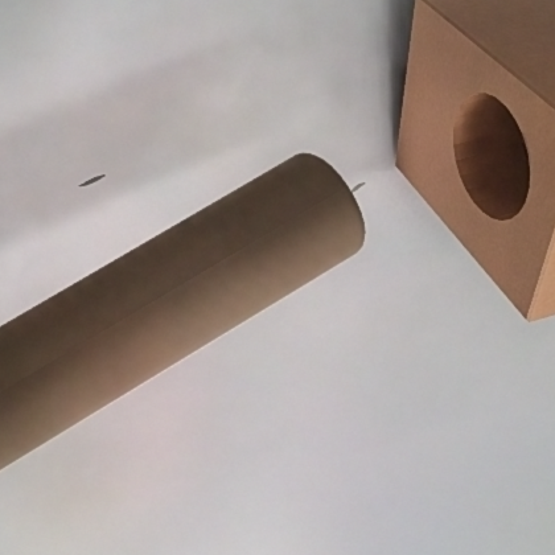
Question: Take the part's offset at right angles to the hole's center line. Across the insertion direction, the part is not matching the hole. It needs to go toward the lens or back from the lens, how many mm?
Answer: Toward the lens, 2 mm.
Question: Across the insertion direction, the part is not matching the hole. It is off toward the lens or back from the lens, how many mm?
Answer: Back from the lens, 2 mm.
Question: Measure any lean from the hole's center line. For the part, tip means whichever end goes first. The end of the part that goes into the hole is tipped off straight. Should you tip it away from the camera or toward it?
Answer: toward
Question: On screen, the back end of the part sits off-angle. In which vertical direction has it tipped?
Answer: Down
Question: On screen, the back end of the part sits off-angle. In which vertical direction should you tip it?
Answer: Up
